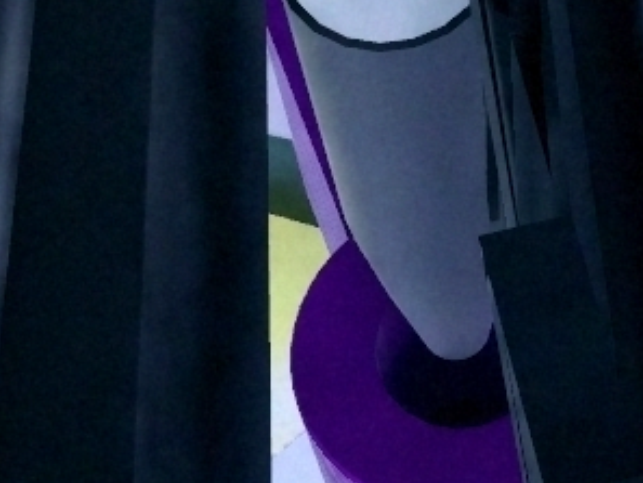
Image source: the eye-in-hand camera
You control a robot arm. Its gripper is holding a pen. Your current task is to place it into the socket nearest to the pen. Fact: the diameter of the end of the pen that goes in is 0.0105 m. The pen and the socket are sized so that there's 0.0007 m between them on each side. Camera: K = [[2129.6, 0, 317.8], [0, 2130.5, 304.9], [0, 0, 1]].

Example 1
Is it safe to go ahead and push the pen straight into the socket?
Yes. It's lined up and straight, so guide it straight in.
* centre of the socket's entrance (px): [459, 347]
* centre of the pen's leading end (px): [456, 330]
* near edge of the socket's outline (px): [472, 427]
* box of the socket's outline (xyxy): [374, 270, 545, 428]
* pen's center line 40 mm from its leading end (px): [404, 44]
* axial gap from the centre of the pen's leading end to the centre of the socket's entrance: 2.7 mm
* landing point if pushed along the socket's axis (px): [458, 345]
